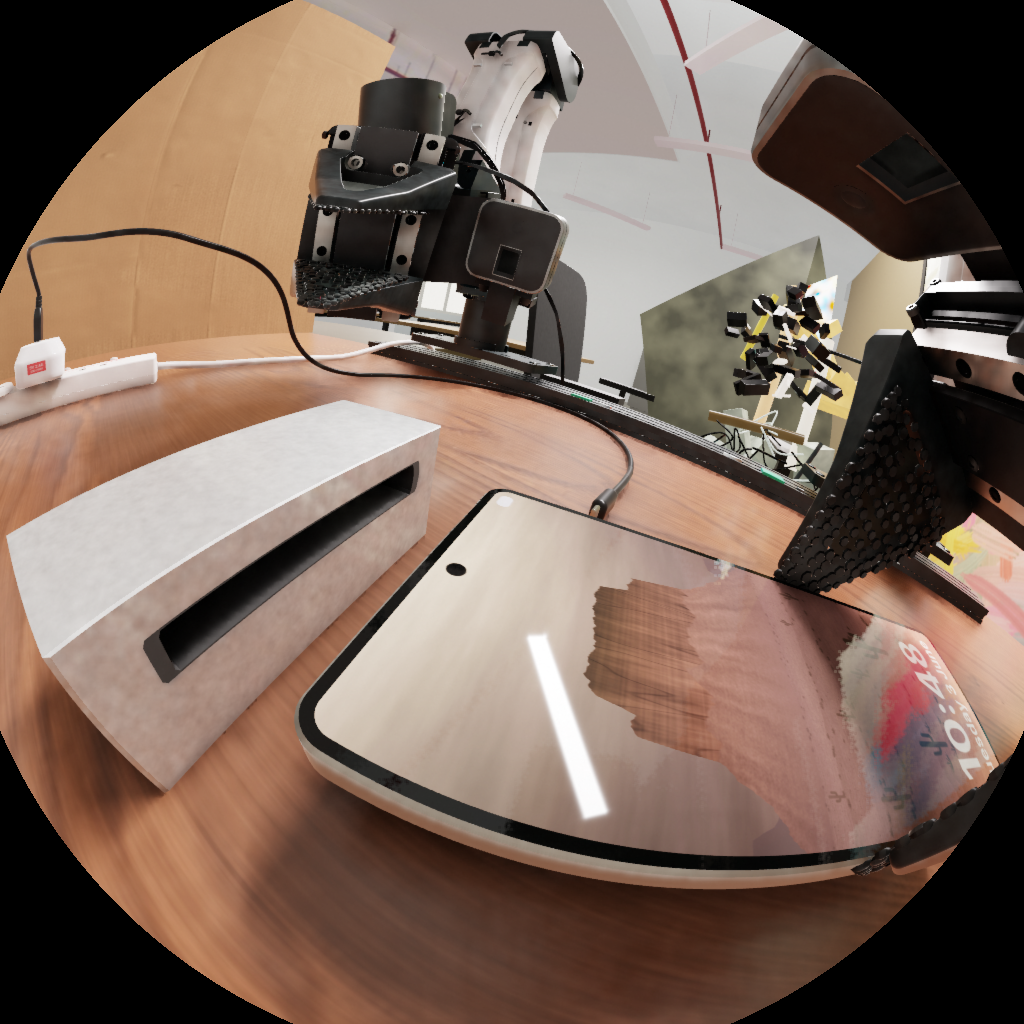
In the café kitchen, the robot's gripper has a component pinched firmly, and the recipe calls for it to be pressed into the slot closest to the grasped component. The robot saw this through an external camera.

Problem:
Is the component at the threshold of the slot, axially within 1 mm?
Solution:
No
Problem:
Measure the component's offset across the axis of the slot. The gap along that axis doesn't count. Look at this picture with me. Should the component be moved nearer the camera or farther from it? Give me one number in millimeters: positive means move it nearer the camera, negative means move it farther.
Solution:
-1 mm
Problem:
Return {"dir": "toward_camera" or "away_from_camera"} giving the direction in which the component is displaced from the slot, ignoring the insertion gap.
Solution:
{"dir": "toward_camera"}
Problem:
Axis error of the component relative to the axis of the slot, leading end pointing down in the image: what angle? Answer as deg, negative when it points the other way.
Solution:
1
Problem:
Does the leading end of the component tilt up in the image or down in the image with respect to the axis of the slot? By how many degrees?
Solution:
Down, 1°
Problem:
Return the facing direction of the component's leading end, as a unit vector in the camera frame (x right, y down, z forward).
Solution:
[-0.94, -0.31, 0.16]
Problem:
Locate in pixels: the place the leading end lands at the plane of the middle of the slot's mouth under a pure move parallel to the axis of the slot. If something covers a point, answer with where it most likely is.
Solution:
x=320, y=529
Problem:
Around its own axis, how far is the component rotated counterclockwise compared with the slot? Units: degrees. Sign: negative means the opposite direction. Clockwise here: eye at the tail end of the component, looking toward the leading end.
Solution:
0
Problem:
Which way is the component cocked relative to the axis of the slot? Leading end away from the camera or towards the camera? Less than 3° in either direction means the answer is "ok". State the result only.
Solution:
ok
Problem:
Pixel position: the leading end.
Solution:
x=421, y=574
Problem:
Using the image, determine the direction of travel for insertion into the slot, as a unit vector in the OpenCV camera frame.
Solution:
[-0.93, -0.32, 0.17]
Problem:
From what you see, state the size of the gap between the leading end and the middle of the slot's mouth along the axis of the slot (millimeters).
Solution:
24 mm
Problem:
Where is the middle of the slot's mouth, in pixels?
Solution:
x=320, y=539
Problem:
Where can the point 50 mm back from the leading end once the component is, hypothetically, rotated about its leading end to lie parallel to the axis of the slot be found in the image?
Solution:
x=683, y=666
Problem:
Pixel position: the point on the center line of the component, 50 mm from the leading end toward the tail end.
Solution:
x=683, y=663
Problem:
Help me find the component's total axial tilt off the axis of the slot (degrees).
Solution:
1°
